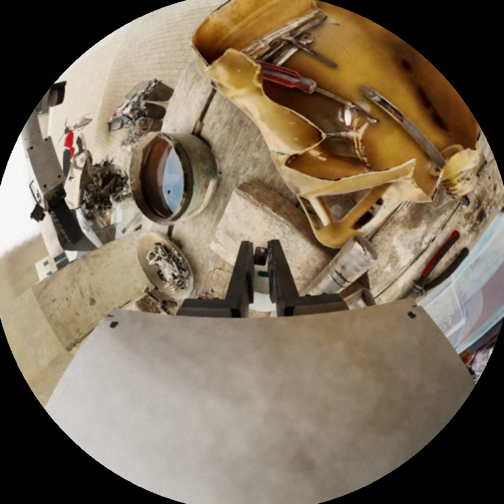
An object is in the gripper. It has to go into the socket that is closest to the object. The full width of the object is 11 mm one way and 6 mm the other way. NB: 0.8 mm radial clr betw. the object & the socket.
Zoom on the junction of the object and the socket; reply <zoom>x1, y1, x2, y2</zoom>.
<zoom>220, 220, 320, 320</zoom>
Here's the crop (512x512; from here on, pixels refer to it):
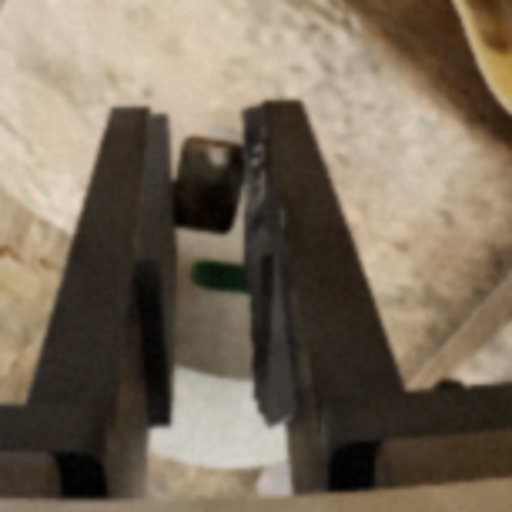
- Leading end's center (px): (199,226)
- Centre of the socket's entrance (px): (231,277)
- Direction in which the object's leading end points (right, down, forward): [-0.16, 0.87, 0.47]
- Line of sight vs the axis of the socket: 53°
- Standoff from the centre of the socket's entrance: 1.1 cm
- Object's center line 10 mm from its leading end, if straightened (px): (208,176)
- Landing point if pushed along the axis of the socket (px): (189,277)
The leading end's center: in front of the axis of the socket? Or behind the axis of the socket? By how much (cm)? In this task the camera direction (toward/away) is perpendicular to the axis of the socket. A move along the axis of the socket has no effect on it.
In front, 0.2 cm
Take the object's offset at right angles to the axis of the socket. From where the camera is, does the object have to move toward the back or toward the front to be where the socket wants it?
back
